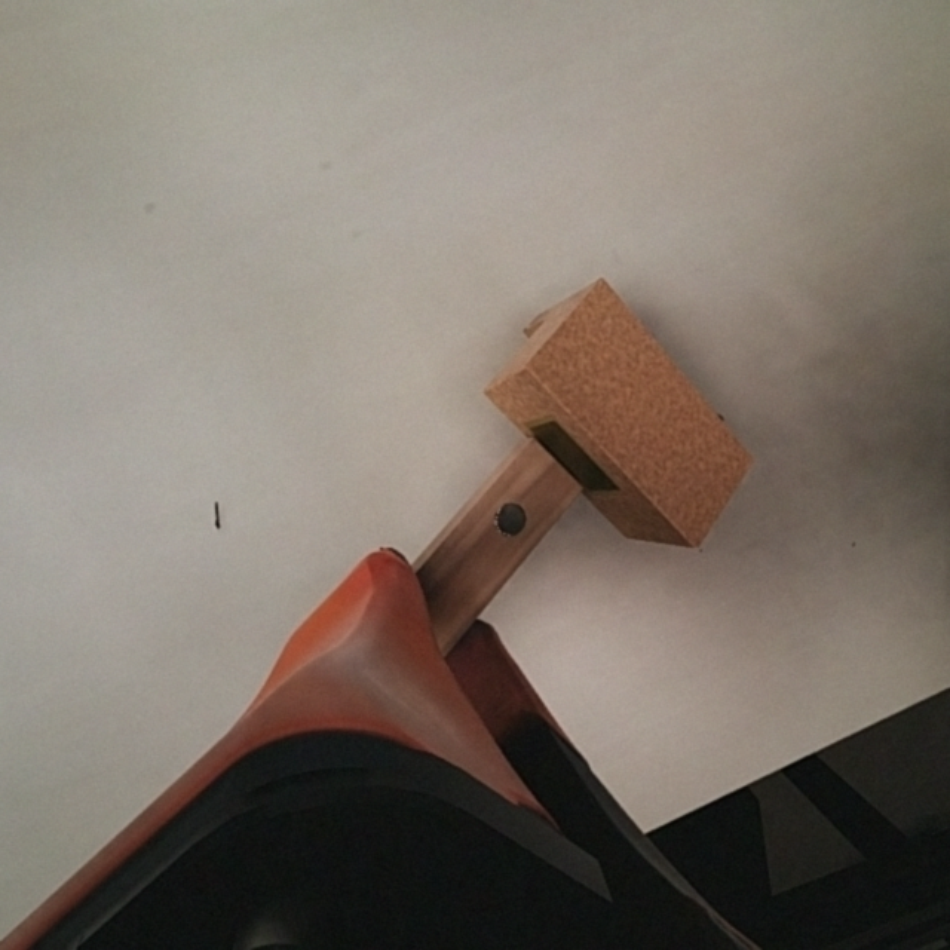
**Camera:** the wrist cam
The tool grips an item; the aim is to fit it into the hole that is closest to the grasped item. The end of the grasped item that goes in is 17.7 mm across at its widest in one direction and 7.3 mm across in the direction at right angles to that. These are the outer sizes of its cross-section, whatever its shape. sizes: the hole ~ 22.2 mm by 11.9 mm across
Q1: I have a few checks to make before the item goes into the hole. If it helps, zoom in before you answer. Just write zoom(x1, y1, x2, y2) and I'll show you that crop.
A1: zoom(370, 370, 650, 650)
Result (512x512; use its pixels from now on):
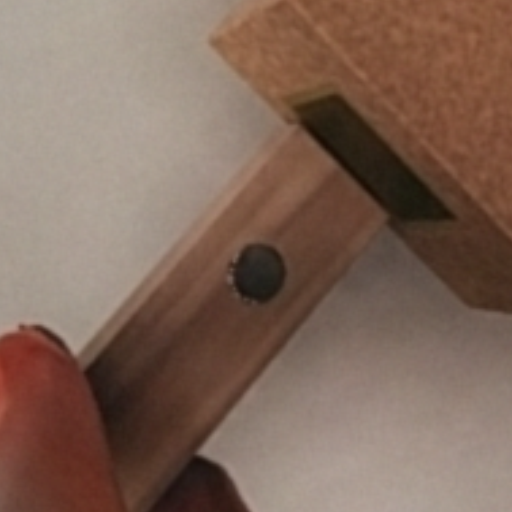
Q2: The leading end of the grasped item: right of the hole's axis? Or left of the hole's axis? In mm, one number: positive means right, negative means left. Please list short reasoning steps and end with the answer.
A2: Leading end at (334, 169), hole at (372, 161)
Gap along the axis ≈ 1.9 mm
Pushed straight in, it lands at (342, 159)
Its miss has a component of 25.4 px left
Scale that way ≈ 7.86 px/mm
Offset = 25.4 / 7.86 = 3.2 mm
Final answer: -3.2
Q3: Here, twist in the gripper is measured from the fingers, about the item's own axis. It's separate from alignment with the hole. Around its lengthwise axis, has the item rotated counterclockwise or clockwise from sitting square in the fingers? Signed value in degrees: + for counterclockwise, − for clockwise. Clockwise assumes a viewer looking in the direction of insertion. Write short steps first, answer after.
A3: Across its leading end, its midline runs from (288, 122) to (378, 214)
Square in the fingers, that would run from (291, 122) to (374, 213)
So it's rolled about 6° counterclockwise
Final answer: 6
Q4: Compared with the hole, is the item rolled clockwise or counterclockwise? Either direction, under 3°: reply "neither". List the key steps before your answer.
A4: Across its leading end, its midline runs from (288, 122) to (378, 214)
Matched to the hole, that would run from (288, 122) to (378, 214)
So it's rolled about 0°
Final answer: neither
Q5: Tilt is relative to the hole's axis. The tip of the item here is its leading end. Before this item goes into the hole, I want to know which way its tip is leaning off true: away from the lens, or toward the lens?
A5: Toward the lens
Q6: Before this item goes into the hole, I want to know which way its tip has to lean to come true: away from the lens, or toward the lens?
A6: Away from the lens
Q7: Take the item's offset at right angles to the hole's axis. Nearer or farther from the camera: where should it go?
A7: nearer
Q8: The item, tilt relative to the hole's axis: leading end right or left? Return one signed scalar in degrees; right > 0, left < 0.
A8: 2
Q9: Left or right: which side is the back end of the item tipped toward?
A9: Left
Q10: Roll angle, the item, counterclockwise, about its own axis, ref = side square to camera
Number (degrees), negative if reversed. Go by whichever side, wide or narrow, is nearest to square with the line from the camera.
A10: -20
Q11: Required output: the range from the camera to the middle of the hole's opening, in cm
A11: 10.5 cm
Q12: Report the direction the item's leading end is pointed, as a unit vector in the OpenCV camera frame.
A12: [0.65, -0.74, 0.17]
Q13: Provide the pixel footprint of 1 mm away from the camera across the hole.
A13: 3.3
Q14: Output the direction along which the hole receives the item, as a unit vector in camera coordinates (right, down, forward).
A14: [0.62, -0.74, 0.25]
